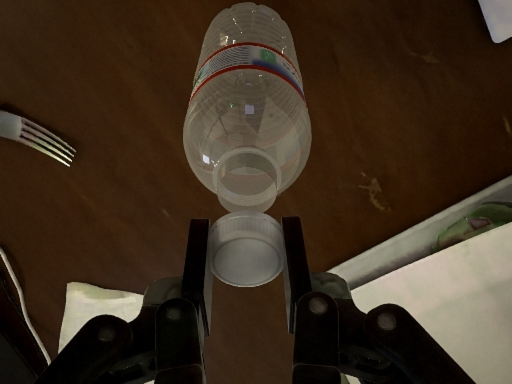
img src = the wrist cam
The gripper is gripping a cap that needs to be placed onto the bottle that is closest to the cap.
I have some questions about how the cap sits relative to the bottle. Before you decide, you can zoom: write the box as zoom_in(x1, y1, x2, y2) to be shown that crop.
zoom_in(150, 120, 310, 280)
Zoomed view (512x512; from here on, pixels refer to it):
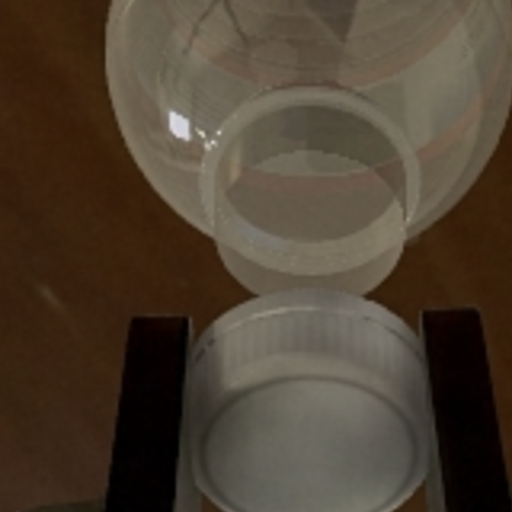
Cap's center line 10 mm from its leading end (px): (309, 444)

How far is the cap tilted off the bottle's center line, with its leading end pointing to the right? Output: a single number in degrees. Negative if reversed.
-1
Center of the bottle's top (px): (310, 232)
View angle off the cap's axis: 43 degrees
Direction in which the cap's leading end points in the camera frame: [-0.02, -0.60, 0.80]
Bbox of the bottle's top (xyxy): [213, 150, 406, 309]
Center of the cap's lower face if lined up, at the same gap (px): (308, 355)
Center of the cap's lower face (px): (308, 382)
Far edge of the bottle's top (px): (309, 309)
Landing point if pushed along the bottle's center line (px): (310, 258)

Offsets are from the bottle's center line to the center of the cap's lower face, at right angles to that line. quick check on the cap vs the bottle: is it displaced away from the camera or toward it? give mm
away from the camera, 4.0 mm

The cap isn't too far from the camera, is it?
Yes, it is.
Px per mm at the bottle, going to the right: 7.8
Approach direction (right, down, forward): [-0.01, -0.57, 0.82]

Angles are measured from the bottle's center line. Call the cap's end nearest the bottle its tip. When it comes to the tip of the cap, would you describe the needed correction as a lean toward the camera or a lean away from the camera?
Away
